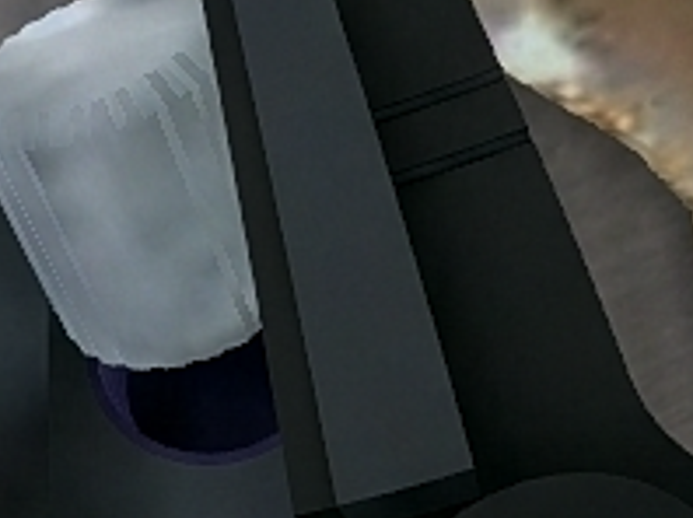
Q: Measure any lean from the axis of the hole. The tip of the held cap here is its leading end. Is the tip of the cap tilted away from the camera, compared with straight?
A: No
